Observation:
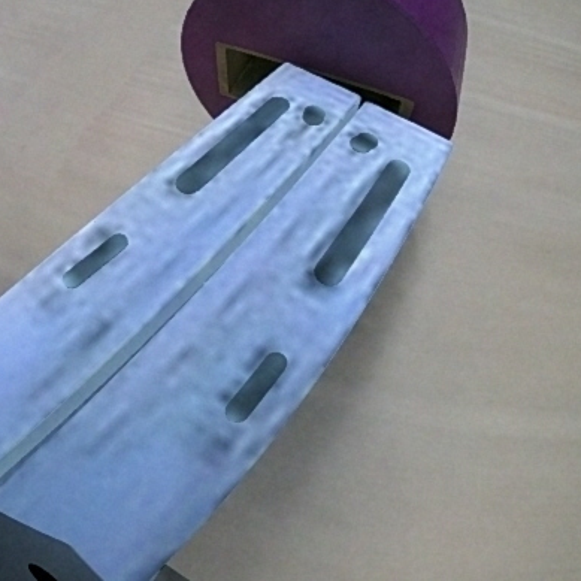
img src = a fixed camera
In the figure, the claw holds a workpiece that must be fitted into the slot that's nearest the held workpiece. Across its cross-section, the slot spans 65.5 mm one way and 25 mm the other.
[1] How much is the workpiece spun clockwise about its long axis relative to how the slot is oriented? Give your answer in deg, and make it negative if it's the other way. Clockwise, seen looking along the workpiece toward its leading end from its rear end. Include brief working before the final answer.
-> Across its leading end, its midline runs from (284, 82) to (444, 164)
Matched to the slot, that would run from (284, 83) to (444, 163)
So it's rolled about 1° clockwise
Answer: 1

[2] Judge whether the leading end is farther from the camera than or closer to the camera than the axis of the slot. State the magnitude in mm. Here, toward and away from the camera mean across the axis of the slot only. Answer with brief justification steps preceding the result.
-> Leading end at (361, 121), slot at (308, 97)
Gap along the axis ≈ 11.0 mm
Pushed straight in, it lands at (370, 98)
Its miss has a component of 23.6 px closer to the camera
Scale that way ≈ 1.96 px/mm
Offset = 23.6 / 1.96 = 12.0 mm
Answer: Closer, 12.0 mm

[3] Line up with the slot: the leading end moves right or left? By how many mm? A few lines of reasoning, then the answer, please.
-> Leading end at (361, 121), slot at (308, 97)
Gap along the axis ≈ 11.0 mm
Pushed straight in, it lands at (370, 98)
Its miss has a component of 57.5 px right
Scale that way ≈ 2.85 px/mm
Offset = 57.5 / 2.85 = 20.2 mm
Answer: Left, 20.2 mm

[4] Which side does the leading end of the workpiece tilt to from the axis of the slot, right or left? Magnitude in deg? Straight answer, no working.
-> Right, 13 deg

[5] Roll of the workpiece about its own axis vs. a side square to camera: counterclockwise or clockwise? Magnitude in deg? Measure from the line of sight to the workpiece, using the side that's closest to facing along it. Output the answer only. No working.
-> Counterclockwise, 16 deg

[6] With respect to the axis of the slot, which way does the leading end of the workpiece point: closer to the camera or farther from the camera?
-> Farther

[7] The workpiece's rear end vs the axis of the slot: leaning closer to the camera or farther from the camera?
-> Closer
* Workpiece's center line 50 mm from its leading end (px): (275, 225)
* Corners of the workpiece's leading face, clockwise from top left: (288, 59), (455, 142), (433, 183), (281, 104)
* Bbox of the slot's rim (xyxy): [225, 46, 402, 146]
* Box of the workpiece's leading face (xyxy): [281, 59, 455, 183]
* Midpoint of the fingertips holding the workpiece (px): (13, 493)
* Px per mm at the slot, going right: 2.8
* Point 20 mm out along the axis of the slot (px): (287, 137)
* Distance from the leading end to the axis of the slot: 23.5 mm
